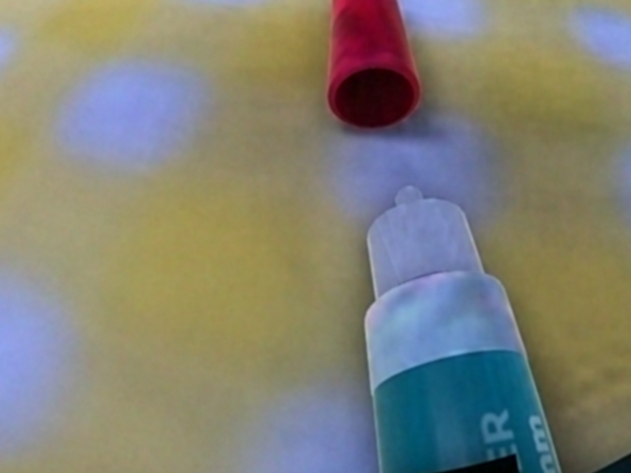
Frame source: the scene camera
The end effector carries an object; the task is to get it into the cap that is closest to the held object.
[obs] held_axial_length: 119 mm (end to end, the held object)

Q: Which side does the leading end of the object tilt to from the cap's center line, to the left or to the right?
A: Left
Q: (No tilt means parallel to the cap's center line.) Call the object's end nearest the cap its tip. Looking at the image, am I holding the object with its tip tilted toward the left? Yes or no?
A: Yes
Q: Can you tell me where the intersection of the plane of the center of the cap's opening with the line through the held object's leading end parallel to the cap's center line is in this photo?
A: (390, 77)
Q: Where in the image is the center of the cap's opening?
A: (374, 98)
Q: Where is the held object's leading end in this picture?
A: (406, 189)
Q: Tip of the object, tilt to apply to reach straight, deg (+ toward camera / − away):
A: 7°
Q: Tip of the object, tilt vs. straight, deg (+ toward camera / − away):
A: -7°
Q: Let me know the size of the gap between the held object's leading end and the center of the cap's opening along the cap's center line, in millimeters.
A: 22.9
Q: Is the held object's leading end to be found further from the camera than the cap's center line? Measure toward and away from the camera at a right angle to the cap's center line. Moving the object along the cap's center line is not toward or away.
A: No
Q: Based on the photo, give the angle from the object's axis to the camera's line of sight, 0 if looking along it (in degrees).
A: 49
